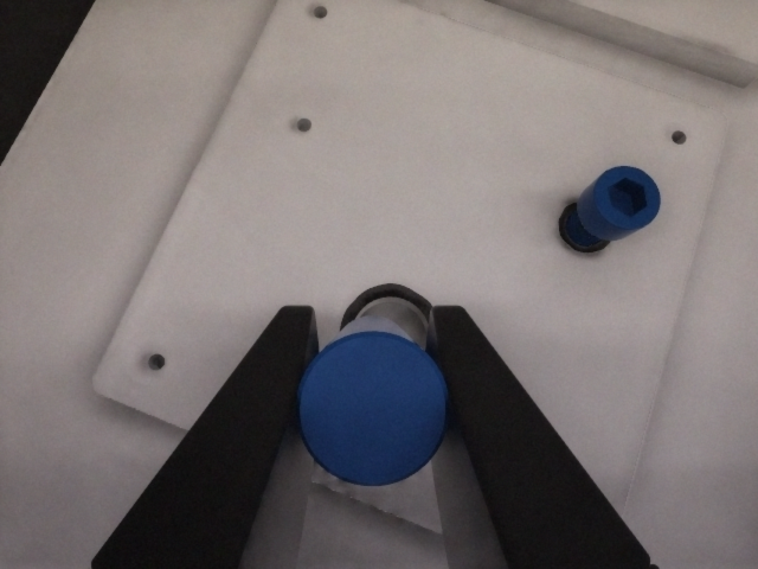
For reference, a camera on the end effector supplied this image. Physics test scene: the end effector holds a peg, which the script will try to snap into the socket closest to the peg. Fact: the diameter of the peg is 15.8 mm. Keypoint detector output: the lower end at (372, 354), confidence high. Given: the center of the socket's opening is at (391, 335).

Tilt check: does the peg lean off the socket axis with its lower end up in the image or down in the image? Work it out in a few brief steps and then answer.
Lower end at (372, 354)
30 mm back along its center line: (372, 378)
If it were straight, that would be at (371, 344)
The difference has a component of 34.2 px down in the image
At about 7.13 px/mm, that's 34.2 / 7.13 = 4.8 mm
Its upper end leans asin(4.8 / 30) = 9° that way, so its lower end points up in the image
So: up

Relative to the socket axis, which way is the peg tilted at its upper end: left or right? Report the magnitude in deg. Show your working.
Lower end at (372, 354)
30 mm back along its center line: (372, 378)
If it were straight, that would be at (371, 344)
The difference has a component of 1.0 px right
At about 7.05 px/mm, that's 1.0 / 7.05 = 0.1 mm
Its upper end leans asin(0.1 / 30) = 0° that way
So: 0 deg

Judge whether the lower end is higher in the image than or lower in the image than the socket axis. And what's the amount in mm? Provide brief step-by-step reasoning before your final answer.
Lower end at (372, 354), socket at (391, 335)
Gap along the axis ≈ 4.1 mm
Pushed straight in, it lands at (372, 355)
Its miss has a component of 19.8 px down in the image
Scale that way ≈ 4.75 px/mm
Offset = 19.8 / 4.75 = 4.2 mm
So: lower, 4.2 mm

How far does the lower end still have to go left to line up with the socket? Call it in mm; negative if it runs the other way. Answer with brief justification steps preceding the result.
Lower end at (372, 354), socket at (391, 335)
Gap along the axis ≈ 4.1 mm
Pushed straight in, it lands at (372, 355)
Its miss has a component of 18.9 px left
Scale that way ≈ 4.72 px/mm
Offset = 18.9 / 4.72 = 4.0 mm
So: -4.0

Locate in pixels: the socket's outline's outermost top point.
(390, 296)

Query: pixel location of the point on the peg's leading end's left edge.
(333, 354)

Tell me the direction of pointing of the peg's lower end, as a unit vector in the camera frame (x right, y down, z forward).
[-0.02, 0.03, 1.00]

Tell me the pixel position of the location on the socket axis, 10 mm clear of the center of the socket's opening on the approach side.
(392, 331)
